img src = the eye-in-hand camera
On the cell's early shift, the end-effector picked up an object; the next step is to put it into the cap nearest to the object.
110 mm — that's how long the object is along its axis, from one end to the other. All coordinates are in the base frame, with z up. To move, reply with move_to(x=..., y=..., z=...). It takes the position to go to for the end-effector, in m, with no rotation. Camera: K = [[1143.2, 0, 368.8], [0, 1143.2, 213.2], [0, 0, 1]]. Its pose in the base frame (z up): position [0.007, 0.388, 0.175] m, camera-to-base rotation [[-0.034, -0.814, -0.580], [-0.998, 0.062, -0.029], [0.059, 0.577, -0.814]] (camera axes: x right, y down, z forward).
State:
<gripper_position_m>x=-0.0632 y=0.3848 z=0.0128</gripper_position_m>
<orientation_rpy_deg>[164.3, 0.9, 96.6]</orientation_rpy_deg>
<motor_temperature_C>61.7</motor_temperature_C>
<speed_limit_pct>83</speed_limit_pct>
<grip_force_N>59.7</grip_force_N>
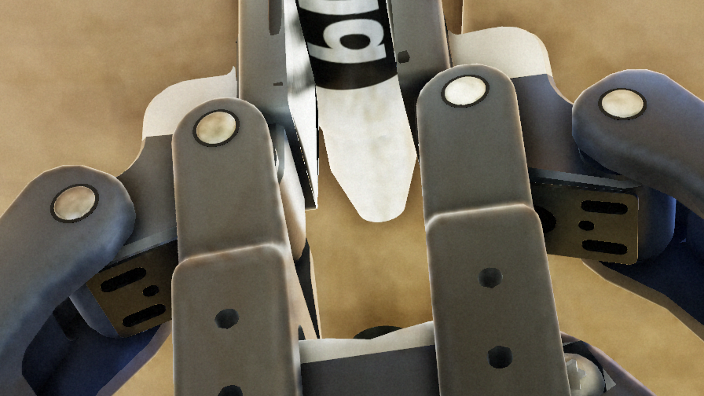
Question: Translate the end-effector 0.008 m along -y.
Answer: move_to(x=-0.0632, y=0.3768, z=0.0128)
